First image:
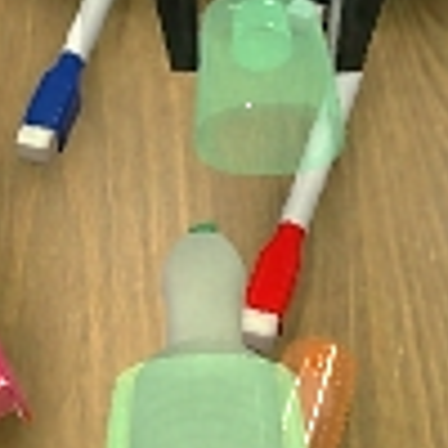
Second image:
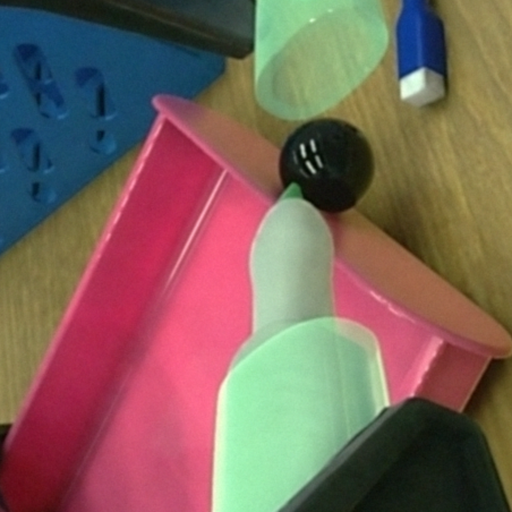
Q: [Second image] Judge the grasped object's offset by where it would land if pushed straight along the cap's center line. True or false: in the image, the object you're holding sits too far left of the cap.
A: True

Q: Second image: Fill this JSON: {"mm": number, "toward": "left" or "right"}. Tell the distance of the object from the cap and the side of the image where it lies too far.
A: {"mm": 6.9, "toward": "left"}

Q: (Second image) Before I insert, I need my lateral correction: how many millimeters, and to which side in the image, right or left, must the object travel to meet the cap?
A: 6.9 mm, right

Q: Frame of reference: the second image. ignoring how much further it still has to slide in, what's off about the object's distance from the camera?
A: it's too far

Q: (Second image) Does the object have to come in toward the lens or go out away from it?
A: in
